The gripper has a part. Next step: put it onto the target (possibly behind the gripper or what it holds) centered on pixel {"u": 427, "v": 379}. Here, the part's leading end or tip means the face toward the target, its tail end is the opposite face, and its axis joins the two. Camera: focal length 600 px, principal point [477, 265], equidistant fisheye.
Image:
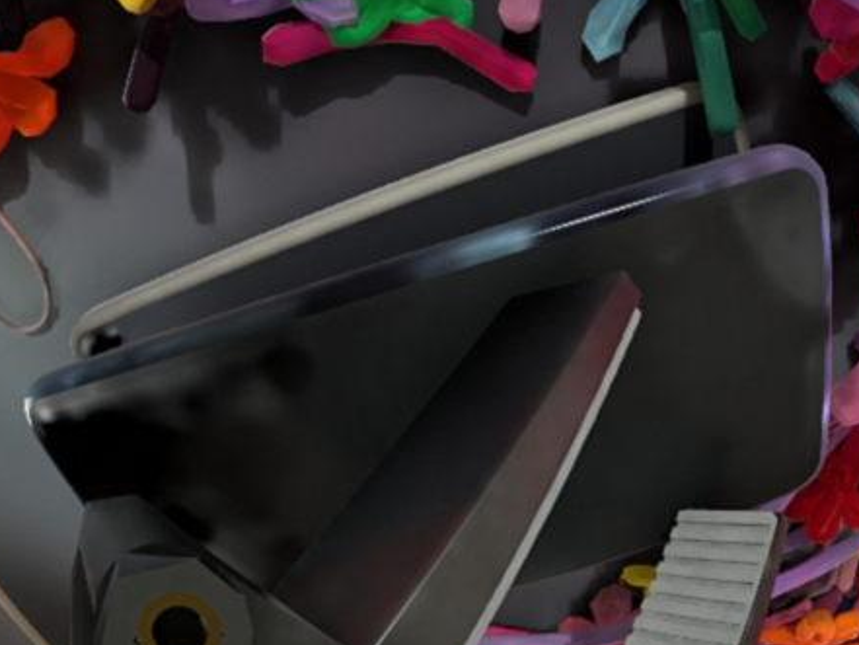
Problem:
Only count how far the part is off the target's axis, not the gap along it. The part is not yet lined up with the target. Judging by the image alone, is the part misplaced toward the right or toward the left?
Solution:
Toward the right

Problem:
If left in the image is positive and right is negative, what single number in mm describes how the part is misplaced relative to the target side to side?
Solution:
-1.3 mm

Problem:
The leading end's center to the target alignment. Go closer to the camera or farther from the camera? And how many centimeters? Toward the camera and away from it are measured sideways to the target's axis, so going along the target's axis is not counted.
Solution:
Closer, 0.60 cm

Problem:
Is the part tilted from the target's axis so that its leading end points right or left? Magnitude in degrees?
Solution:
0 degrees

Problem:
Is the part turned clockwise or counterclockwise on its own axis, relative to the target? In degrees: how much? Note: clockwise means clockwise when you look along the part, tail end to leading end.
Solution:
Clockwise, 3 degrees

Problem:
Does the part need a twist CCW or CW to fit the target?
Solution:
It needs a 3° twist CCW.

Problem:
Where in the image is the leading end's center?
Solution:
[433, 447]

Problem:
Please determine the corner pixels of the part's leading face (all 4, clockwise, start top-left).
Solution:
[24, 377], [798, 133], [811, 459], [201, 615]

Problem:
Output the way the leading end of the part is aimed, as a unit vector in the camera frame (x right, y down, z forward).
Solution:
[-0.07, -0.36, 0.93]

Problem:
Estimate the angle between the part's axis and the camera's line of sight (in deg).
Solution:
38 degrees

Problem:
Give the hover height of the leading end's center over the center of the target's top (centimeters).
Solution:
1.64 cm

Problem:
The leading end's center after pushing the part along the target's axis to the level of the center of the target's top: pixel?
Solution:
[433, 402]

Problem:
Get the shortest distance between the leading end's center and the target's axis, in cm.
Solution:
0.61 cm
